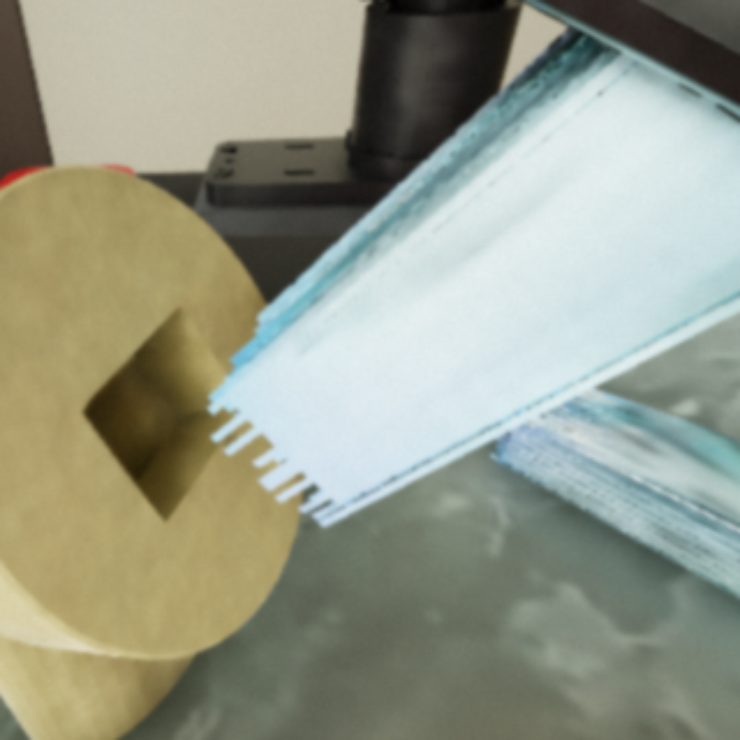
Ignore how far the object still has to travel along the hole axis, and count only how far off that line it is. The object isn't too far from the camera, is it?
No, it isn't.
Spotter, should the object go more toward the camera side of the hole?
No
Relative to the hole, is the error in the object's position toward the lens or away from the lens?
Toward the lens
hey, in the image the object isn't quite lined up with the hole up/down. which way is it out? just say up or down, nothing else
down
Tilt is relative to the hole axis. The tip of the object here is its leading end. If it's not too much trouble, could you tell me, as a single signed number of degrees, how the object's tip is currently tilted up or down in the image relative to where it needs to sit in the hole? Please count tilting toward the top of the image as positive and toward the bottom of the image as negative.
-19°
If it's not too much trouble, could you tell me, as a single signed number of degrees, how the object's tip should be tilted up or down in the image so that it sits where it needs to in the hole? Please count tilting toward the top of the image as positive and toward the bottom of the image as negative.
+19°
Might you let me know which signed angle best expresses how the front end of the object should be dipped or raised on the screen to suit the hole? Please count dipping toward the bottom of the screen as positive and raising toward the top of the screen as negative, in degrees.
-19°
